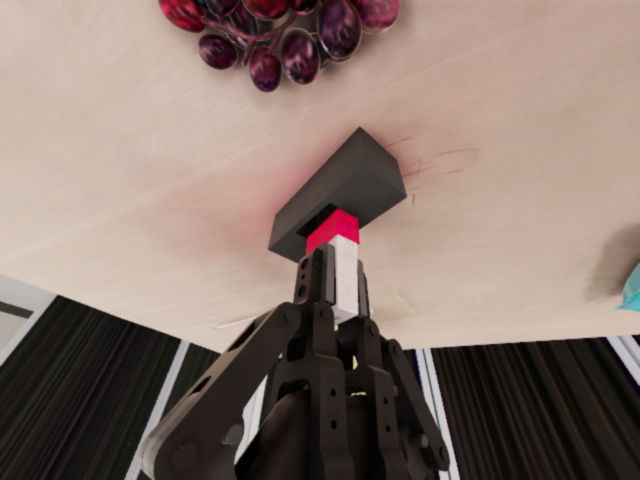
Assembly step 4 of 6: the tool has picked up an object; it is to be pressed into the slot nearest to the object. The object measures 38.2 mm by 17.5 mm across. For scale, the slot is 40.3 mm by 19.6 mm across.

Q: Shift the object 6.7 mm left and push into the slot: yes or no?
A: No. Twist the object 6° clockwise, as seen from its tail end. Then make that move, and push it straight in.
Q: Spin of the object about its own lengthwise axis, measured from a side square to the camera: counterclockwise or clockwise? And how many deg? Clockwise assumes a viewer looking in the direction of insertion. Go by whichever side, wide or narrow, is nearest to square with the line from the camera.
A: Clockwise, 35°
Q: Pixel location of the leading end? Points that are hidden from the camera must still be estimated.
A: (331, 228)
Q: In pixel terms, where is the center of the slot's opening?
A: (322, 225)
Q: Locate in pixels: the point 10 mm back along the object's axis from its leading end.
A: (331, 239)
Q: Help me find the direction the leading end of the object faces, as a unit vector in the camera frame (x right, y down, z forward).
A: [0.05, -0.79, 0.61]
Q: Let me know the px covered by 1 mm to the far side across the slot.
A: 0.9
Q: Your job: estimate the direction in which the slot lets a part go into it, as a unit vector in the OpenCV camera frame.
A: [0.04, -0.78, 0.63]
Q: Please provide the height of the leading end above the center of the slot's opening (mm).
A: 3.1 mm
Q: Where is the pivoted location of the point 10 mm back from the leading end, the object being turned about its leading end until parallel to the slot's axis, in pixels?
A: (331, 239)
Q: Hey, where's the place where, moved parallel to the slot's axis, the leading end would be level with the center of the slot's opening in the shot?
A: (331, 225)
